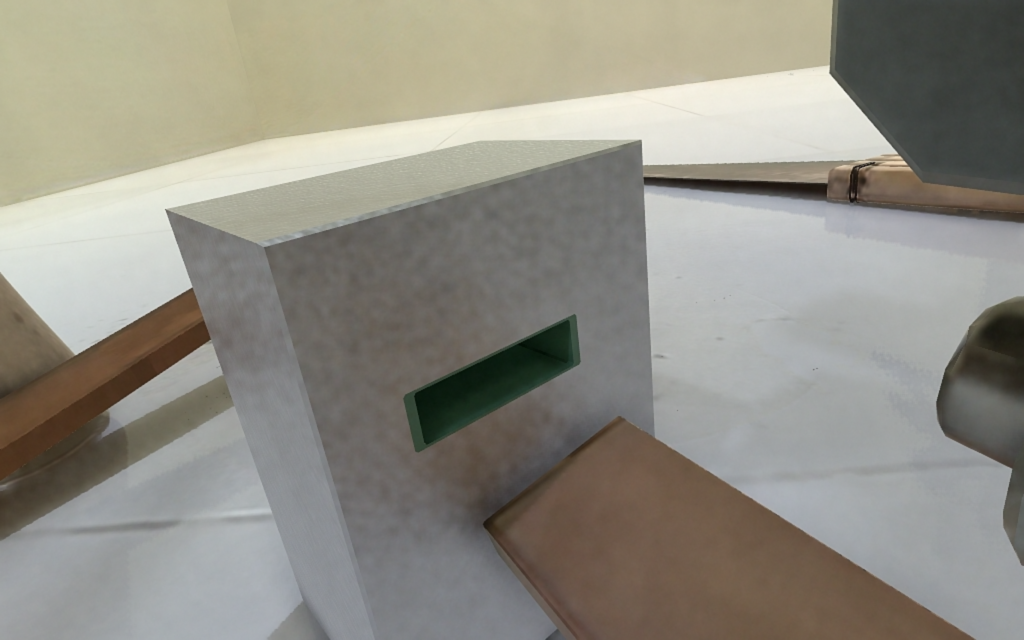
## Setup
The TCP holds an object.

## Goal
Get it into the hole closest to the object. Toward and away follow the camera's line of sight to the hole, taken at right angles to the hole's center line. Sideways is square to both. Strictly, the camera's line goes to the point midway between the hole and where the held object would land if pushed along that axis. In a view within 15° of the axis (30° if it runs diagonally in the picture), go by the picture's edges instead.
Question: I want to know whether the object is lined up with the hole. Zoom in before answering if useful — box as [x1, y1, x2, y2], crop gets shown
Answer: [300, 90, 850, 640]
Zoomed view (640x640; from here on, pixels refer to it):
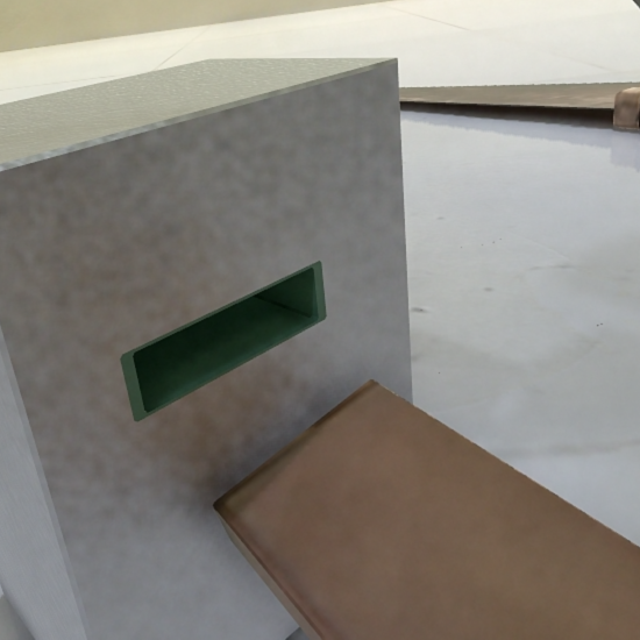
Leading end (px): (301, 453)
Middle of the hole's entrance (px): (235, 334)
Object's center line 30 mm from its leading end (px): (431, 567)
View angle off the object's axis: 47 degrees
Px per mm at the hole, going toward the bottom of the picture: 6.6
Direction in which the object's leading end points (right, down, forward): [-0.50, -0.27, 0.82]
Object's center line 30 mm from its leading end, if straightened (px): (459, 546)
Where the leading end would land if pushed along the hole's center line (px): (283, 443)
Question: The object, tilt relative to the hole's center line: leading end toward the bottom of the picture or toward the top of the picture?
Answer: Up
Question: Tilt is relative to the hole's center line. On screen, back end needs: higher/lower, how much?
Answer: Higher, 7°
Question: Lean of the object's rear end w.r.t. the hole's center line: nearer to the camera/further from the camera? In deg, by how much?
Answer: Nearer, 7 degrees
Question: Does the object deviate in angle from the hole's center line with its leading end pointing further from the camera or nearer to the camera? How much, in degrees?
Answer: Further, 7 degrees
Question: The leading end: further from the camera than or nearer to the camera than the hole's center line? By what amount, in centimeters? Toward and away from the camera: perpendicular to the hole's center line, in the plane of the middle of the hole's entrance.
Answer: Further, 2.2 cm
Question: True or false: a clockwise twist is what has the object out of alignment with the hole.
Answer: False
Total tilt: 10 degrees
